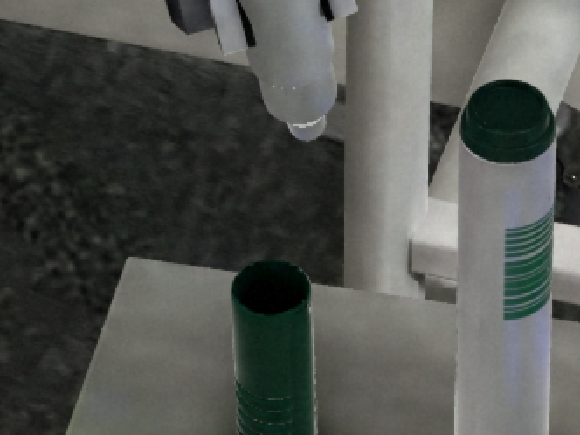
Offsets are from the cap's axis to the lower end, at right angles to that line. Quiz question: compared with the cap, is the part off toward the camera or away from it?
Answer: Away from it
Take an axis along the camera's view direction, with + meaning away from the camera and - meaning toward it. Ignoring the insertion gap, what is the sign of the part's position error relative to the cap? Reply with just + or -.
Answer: +
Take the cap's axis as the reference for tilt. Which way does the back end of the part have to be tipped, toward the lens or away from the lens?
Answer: Away from the lens
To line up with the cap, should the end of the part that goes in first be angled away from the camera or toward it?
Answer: toward
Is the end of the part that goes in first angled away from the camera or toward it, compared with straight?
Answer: away
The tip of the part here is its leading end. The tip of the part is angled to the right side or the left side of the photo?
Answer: It is angled to the right side.
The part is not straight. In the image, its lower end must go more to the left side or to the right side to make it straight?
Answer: left
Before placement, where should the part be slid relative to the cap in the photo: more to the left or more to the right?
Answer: It should be slid more to the left.
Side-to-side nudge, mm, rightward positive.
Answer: -8 mm
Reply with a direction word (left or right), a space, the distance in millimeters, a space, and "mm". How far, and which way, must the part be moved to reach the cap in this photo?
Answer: left 8 mm
